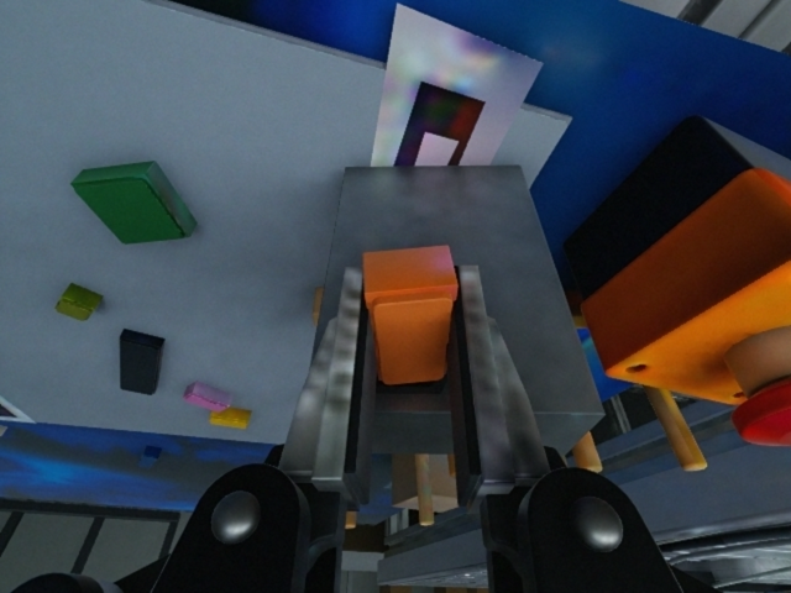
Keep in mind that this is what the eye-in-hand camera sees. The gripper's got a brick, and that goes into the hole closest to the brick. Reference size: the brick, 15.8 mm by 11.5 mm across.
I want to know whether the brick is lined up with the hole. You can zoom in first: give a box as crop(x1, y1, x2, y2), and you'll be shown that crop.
crop(280, 220, 530, 470)
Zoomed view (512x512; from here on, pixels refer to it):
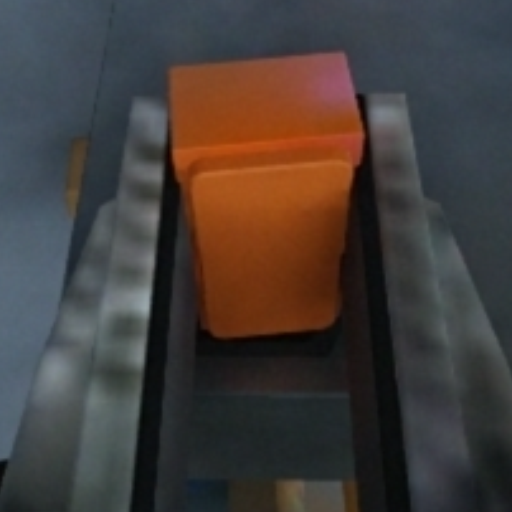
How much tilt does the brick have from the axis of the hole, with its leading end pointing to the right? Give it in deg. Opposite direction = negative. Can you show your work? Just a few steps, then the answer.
Leading end at (266,293)
30 mm back along its center line: (263,121)
If it were straight, that would be at (269,117)
The difference has a component of 6.3 px to the left
At about 11.69 px/mm, that's 6.3 / 11.69 = 0.5 mm
Its tail end leans asin(0.5 / 30) = 1° that way, so its leading end points to the right
Final answer: 1
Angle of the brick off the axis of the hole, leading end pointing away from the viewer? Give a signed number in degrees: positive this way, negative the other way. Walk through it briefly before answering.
Leading end at (266,293)
30 mm back along its center line: (263,121)
If it were straight, that would be at (269,117)
The difference has a component of 3.0 px toward the viewer
At about 8.68 px/mm, that's 3.0 / 8.68 = 0.3 mm
Its tail end leans asin(0.3 / 30) = 1° that way, so its leading end points away from the viewer
Final answer: 1
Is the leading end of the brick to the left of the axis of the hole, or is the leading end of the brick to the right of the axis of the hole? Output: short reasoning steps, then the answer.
Leading end at (266,293), hole at (235,279)
Gap along the axis ≈ 4.1 mm
Pushed straight in, it lands at (266,310)
Its miss has a component of 30.8 px to the right
Scale that way ≈ 8.28 px/mm
Offset = 30.8 / 8.28 = 3.7 mm
Final answer: right
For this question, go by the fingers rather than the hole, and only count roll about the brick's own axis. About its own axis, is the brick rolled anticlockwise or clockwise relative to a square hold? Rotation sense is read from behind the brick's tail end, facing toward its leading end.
anticlockwise
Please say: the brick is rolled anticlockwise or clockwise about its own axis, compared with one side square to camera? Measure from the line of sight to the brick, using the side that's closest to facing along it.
anticlockwise
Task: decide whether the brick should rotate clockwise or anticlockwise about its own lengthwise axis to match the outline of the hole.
clockwise
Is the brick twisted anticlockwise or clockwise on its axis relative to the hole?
anticlockwise
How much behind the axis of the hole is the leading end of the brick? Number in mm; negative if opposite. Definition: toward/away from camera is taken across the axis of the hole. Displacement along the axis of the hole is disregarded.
-4.3
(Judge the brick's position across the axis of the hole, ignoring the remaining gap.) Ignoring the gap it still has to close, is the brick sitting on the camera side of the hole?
Yes
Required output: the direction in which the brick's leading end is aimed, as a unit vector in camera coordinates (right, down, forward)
[0.04, 0.63, 0.78]
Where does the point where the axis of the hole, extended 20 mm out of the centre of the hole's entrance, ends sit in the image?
(230,179)
